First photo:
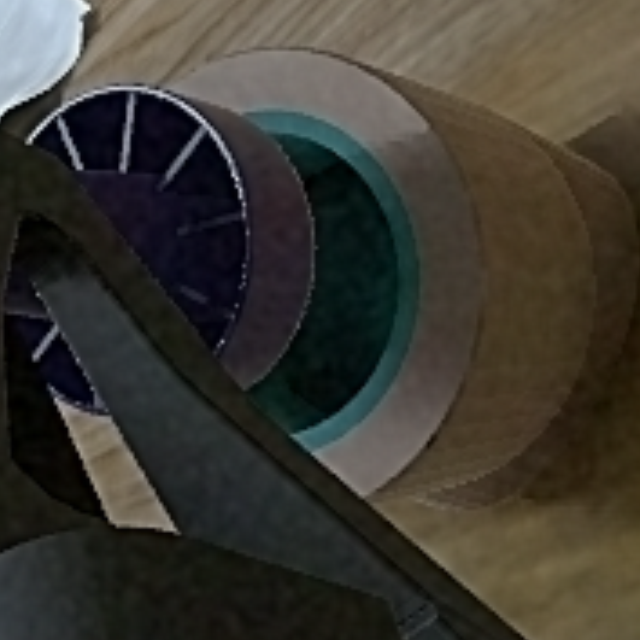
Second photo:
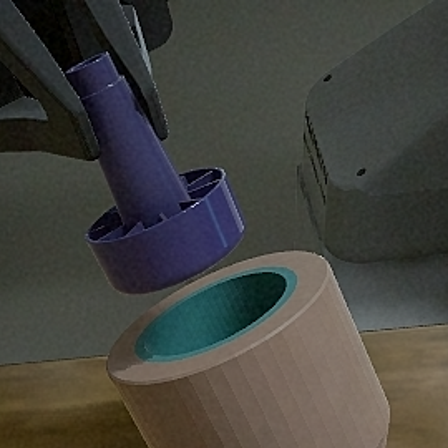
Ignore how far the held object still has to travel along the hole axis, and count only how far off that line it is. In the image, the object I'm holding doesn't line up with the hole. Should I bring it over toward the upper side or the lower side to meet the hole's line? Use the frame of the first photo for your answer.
lower

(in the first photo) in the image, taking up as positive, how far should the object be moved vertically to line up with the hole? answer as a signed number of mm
-3 mm
